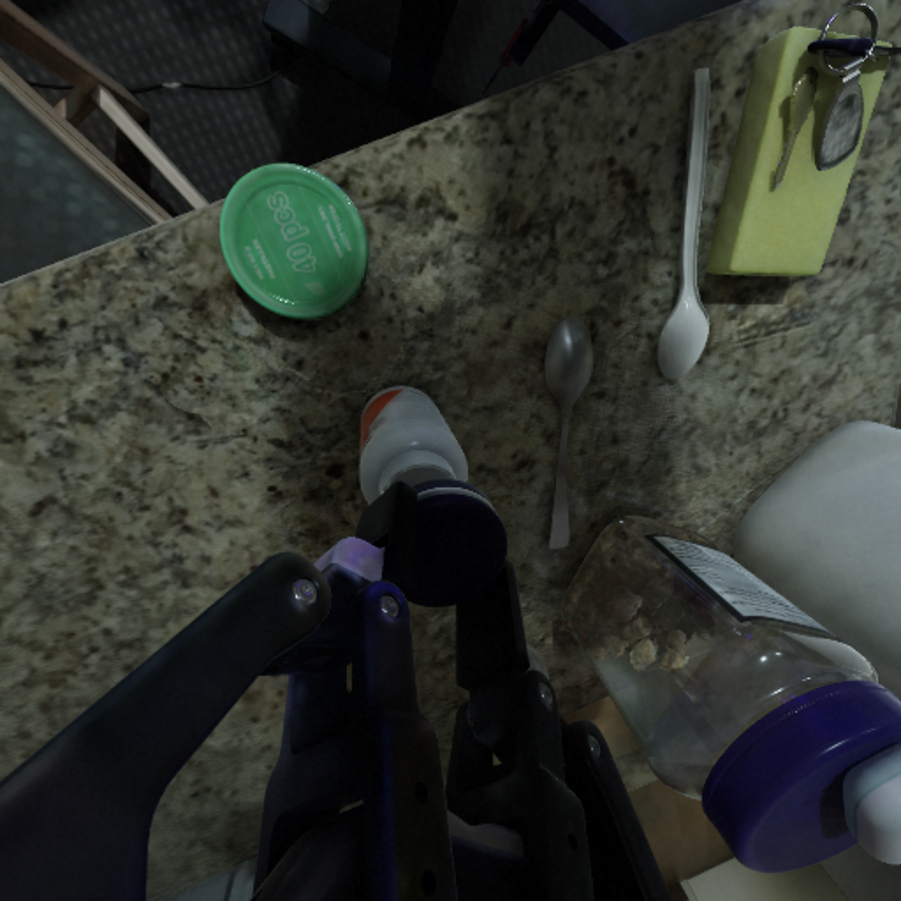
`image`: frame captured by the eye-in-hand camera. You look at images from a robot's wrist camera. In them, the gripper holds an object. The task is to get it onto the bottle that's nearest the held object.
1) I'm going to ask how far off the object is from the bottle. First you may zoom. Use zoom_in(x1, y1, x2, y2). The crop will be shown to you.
zoom_in(300, 380, 510, 590)
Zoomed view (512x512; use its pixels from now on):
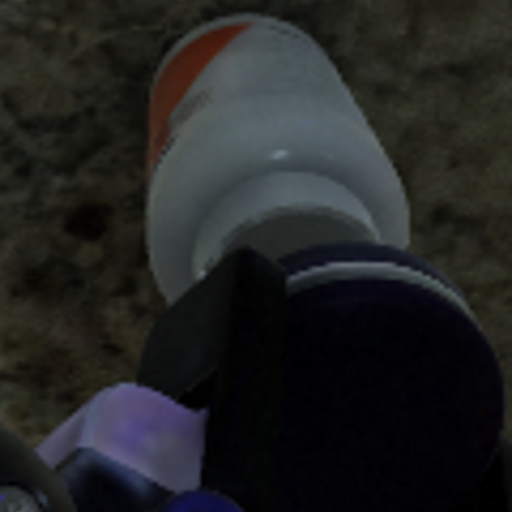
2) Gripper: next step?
Move the object 2.8 mm left and 6.6 mm away from the camera. Then guide it straight on.
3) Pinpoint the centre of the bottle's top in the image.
(297, 295)
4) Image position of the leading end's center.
(338, 371)
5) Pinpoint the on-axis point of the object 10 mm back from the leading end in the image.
(351, 414)
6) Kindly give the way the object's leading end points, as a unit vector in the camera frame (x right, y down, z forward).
[-0.20, -0.38, 0.91]
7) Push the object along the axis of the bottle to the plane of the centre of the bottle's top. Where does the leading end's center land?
(303, 257)
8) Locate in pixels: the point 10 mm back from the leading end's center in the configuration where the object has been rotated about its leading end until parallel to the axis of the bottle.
(351, 414)
